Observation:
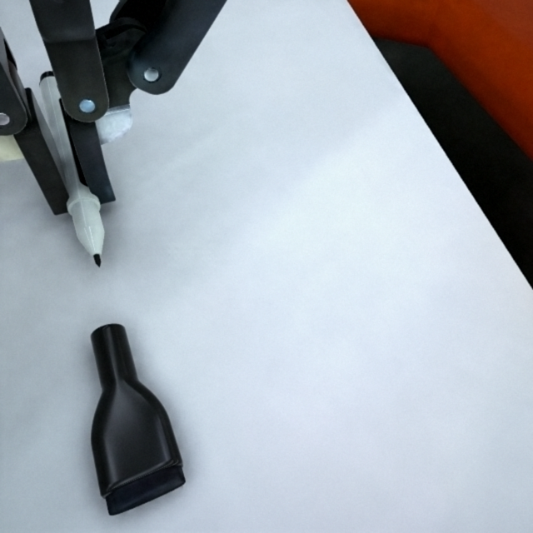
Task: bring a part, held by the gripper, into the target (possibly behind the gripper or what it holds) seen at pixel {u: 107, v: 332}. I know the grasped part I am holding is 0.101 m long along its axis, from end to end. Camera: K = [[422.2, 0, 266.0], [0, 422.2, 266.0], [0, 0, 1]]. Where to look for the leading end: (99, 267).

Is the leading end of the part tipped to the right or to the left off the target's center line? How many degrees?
0.2° right
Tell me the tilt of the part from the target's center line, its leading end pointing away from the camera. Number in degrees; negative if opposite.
3.0
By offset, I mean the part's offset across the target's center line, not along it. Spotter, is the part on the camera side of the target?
Yes
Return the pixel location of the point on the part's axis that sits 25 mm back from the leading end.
(84, 210)
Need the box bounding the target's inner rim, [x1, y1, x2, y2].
[92, 324, 122, 340]
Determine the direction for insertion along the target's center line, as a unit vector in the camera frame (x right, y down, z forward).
[0.39, 0.77, -0.50]
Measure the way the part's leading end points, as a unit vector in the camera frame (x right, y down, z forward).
[0.39, 0.80, -0.46]
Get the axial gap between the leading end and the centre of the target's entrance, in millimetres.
21.9
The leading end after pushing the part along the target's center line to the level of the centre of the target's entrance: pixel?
(114, 325)
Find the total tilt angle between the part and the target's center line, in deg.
3.0
